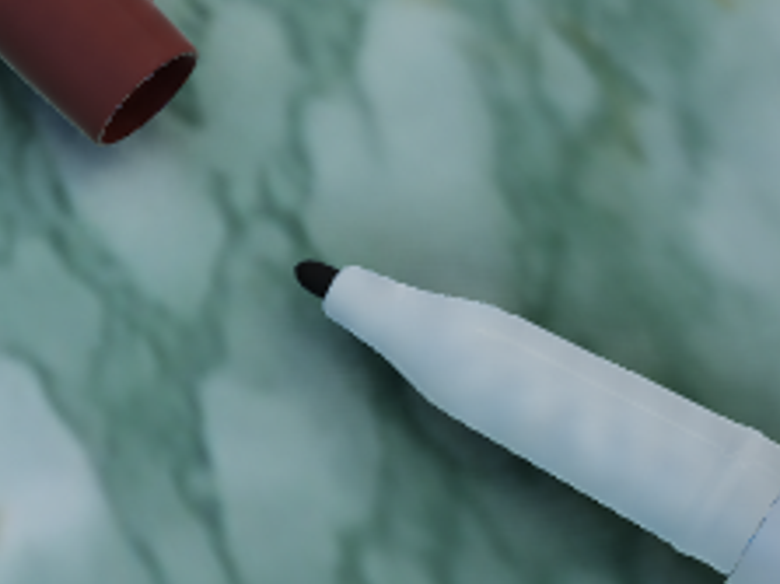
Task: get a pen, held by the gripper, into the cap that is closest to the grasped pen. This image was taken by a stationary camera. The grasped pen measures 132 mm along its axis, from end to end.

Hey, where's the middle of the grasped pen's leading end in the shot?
(295, 266)
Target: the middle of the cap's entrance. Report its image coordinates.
(148, 99)
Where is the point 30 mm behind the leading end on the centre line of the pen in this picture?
(721, 492)
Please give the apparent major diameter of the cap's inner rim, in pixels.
123 px
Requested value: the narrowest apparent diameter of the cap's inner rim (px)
31 px
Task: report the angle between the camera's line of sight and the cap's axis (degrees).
75°
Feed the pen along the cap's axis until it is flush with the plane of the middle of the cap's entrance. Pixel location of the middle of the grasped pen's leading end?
(143, 116)
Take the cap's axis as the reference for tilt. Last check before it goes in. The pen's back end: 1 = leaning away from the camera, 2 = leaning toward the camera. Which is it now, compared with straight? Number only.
2
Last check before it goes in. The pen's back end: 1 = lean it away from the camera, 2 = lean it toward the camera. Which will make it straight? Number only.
1
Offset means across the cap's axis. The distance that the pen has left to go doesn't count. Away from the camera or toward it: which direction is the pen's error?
Away from the camera.
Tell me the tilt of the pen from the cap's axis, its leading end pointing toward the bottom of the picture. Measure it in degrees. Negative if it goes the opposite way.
17
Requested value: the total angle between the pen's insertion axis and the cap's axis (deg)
19°
